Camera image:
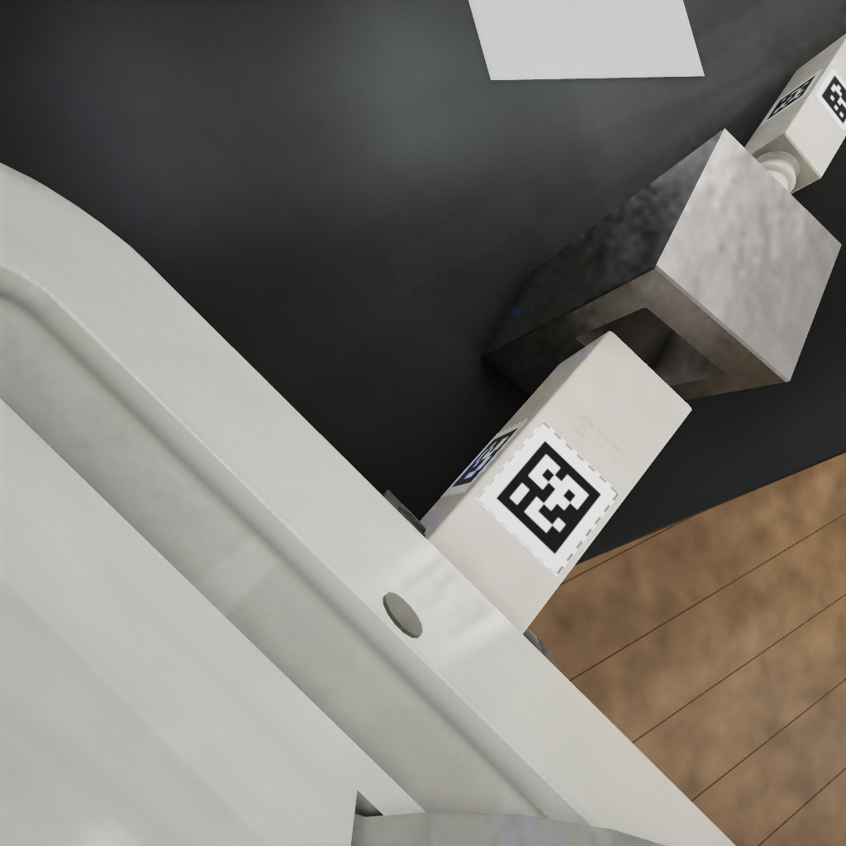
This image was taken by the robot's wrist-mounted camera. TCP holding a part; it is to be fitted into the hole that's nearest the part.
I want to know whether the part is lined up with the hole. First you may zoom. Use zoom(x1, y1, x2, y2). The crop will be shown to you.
zoom(376, 230, 846, 700)
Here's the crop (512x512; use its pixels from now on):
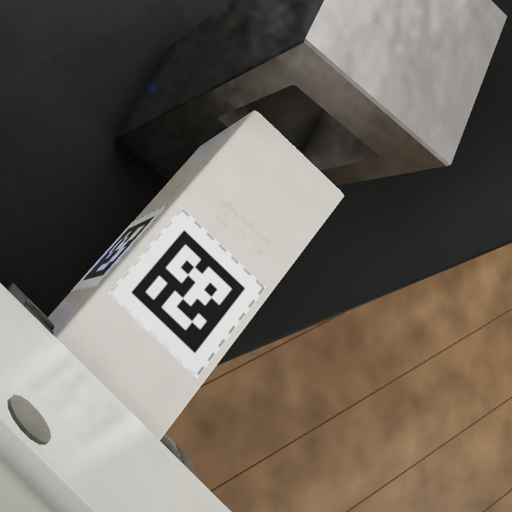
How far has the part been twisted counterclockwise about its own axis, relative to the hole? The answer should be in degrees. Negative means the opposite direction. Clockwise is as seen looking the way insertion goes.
9
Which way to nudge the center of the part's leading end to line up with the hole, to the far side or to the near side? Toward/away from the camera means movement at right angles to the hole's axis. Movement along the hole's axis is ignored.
far side
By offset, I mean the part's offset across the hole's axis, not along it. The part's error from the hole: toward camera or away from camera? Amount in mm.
Toward camera, 3 mm.
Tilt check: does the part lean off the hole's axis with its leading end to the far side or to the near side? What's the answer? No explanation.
far side
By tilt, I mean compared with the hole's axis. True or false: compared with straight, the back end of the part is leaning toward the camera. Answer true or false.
true
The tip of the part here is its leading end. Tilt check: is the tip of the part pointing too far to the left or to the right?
right
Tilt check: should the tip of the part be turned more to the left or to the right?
left
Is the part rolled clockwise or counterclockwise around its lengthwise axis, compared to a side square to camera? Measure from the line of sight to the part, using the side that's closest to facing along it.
clockwise
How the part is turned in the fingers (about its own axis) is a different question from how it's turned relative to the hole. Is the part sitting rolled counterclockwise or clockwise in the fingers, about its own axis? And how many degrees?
counterclockwise, 1°
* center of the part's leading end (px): (266, 167)
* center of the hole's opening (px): (292, 136)
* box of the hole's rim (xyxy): [216, 84, 381, 176]
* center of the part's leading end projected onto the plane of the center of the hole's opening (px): (285, 127)
